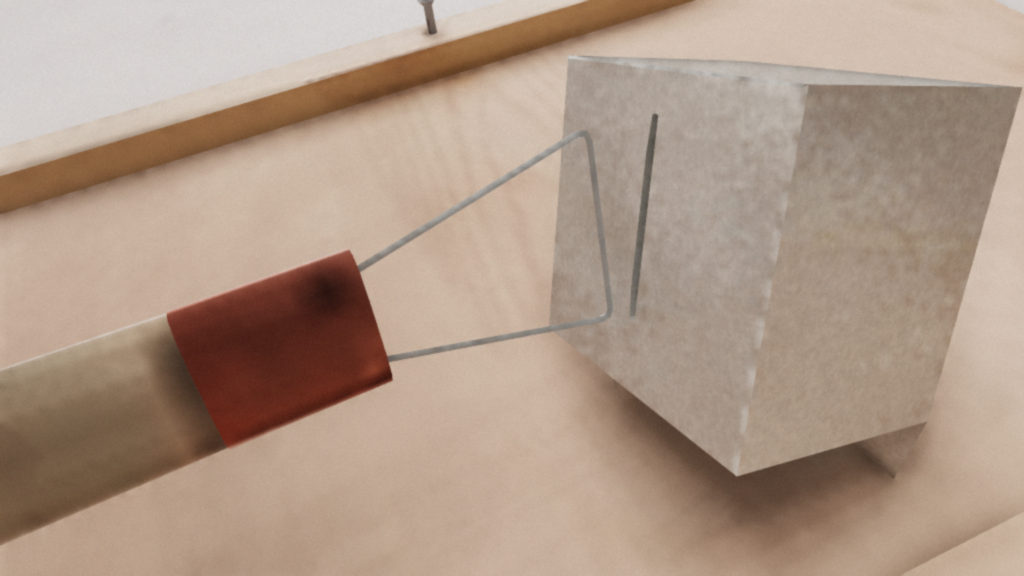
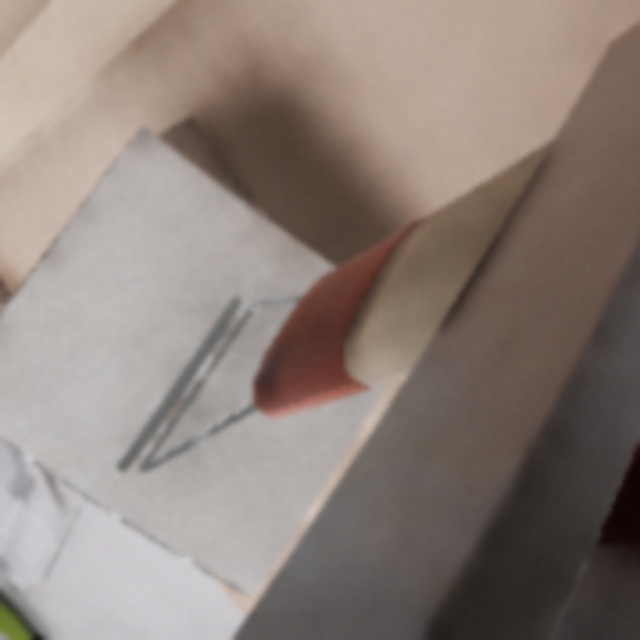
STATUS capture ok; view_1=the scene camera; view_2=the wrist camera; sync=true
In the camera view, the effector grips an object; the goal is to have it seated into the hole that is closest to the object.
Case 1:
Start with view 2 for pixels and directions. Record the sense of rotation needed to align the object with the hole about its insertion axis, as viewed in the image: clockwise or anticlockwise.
anticlockwise

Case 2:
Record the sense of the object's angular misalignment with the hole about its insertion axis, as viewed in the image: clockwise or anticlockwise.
clockwise

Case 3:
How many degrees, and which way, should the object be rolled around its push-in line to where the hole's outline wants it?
3° counterclockwise.

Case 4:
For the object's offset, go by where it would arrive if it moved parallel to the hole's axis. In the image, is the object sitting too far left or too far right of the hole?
Right

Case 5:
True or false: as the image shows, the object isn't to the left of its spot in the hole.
True

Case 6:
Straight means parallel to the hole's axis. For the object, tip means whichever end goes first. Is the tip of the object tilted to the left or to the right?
The tip is tilted to the left.

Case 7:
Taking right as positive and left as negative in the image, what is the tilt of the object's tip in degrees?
-9°

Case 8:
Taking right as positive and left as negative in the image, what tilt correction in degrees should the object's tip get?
9°

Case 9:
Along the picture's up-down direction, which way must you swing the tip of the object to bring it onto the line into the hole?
Upward
